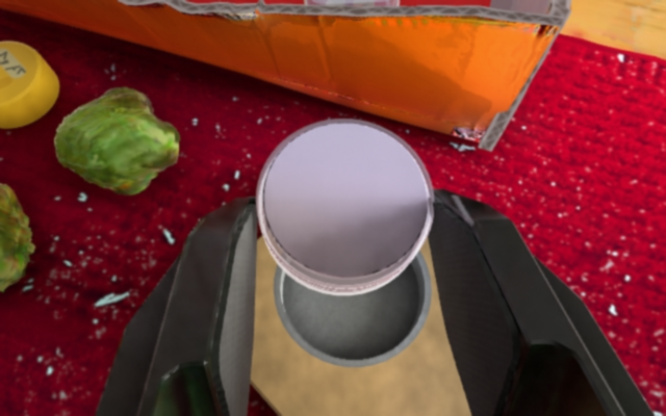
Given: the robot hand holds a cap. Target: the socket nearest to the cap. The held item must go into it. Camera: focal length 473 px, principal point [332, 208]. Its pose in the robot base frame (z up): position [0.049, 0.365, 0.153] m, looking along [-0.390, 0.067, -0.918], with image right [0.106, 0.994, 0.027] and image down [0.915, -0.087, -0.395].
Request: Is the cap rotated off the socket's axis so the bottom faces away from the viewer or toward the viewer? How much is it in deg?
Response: Away, 3 degrees

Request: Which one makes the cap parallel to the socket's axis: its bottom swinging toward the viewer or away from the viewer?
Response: Toward

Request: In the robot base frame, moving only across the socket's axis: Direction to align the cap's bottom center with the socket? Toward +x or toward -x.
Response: +x

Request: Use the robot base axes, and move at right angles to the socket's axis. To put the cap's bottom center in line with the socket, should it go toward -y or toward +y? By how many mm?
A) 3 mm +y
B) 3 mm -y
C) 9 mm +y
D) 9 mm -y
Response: A

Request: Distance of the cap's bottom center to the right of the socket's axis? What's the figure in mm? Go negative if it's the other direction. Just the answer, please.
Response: -6

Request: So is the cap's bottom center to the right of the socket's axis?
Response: No

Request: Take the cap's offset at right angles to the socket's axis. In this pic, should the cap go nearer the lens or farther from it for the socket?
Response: Nearer

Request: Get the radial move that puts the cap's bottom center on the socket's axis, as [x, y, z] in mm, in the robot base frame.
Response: [9.9, 3.2, 0.0]

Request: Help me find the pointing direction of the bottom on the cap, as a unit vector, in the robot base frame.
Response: [-0.06, -0.01, -1.00]

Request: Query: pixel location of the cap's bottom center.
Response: [342, 215]

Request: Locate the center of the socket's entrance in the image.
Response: [352, 284]

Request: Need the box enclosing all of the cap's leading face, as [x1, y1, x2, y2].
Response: [262, 144, 422, 296]

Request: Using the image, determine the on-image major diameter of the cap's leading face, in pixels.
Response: 161 px

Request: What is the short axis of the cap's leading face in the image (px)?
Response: 151 px

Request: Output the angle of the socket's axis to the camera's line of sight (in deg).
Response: 15 degrees

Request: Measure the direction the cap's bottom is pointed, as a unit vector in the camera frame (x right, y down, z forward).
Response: [-0.04, 0.34, 0.94]

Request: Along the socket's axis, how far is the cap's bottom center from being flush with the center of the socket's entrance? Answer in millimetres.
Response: Hard to tell from nearly end-on: about 18 to 33 mm. A side view would help.

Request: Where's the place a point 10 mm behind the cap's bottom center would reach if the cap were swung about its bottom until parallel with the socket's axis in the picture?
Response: [344, 198]

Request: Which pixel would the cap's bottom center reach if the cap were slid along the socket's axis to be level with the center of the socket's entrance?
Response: [338, 252]

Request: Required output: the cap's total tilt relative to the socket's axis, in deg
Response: 3 degrees

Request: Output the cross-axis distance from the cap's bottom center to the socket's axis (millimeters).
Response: 10 mm
